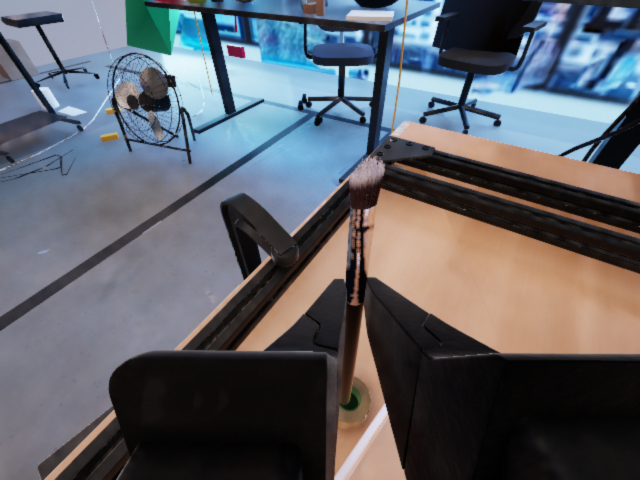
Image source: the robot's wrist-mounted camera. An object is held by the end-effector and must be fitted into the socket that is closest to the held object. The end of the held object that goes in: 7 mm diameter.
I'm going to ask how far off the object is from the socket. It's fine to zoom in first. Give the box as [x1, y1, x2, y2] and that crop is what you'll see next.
[290, 350, 390, 450]
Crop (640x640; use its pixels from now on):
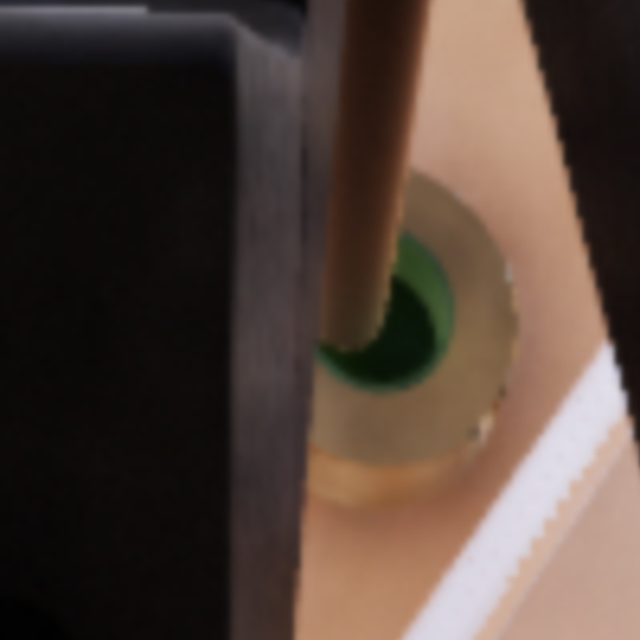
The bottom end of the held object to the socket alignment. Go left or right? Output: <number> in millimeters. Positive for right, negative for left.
+2.6
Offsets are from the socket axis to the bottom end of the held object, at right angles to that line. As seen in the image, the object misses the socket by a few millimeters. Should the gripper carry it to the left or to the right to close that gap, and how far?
To the right, 2.6 mm
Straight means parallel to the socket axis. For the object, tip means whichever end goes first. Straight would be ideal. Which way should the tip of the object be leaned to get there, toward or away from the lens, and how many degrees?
Away from the lens, 8°
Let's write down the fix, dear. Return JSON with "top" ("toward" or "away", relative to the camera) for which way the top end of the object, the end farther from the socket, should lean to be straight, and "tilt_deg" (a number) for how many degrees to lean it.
{"top": "toward", "tilt_deg": 8}
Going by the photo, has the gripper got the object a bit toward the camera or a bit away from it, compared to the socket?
A bit toward the camera, 2.0 mm.
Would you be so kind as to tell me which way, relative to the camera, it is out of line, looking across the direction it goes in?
Toward the camera
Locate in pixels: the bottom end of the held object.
[344, 317]
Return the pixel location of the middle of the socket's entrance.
[376, 306]
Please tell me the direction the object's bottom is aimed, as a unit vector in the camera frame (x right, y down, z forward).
[0.00, 0.80, 0.61]
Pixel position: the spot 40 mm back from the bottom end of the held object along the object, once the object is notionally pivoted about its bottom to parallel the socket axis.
[369, 148]
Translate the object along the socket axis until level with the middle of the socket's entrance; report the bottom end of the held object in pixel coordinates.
[343, 323]
